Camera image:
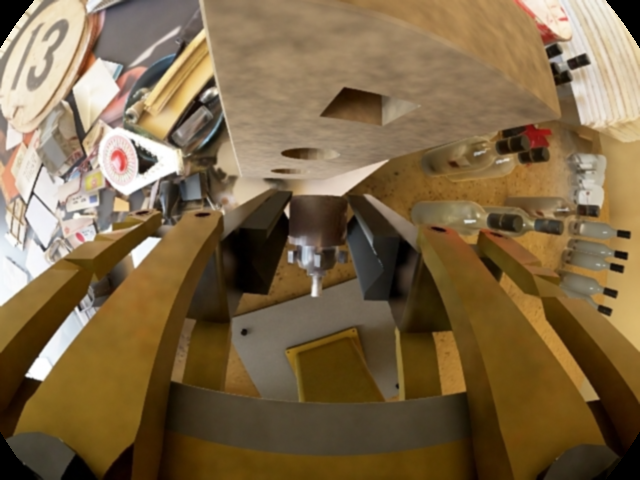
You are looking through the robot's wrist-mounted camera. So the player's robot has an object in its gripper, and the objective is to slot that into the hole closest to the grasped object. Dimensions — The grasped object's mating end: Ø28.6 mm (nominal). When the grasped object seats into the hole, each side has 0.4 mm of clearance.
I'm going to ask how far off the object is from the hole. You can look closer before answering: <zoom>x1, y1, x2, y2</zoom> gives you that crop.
<zoom>210, 80, 460, 330</zoom>
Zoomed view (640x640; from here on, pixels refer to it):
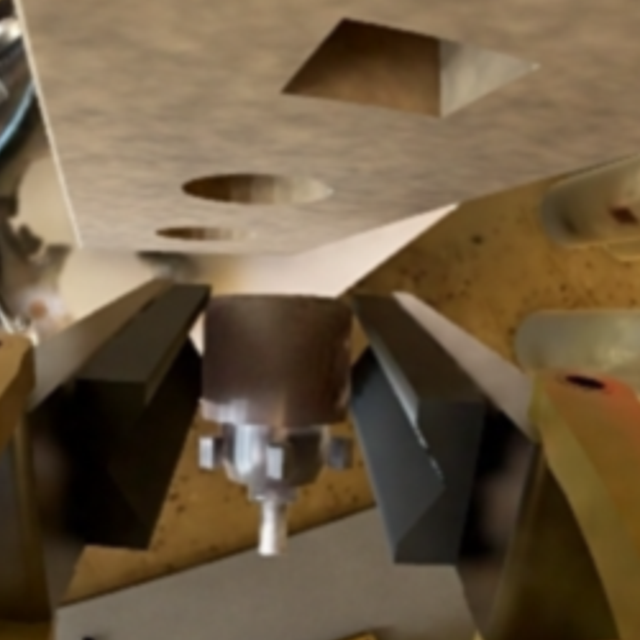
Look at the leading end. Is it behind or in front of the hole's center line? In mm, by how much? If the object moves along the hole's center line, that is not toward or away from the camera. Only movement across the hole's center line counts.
Hard to tell from this view: somewhere between 6 mm in front and 5 mm behind. I'd look again from closer, or from another side.
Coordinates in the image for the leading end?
(278, 298)
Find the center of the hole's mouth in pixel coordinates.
(256, 190)
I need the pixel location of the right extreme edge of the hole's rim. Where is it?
(331, 193)
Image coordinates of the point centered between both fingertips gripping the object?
(279, 337)
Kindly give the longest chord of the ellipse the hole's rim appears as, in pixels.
150
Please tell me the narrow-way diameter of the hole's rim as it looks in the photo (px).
30
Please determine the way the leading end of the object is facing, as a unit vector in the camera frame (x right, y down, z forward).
[0.02, -0.99, -0.10]
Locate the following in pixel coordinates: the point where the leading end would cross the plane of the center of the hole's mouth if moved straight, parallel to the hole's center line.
(281, 190)
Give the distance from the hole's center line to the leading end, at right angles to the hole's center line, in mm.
5
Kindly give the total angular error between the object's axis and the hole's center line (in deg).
1
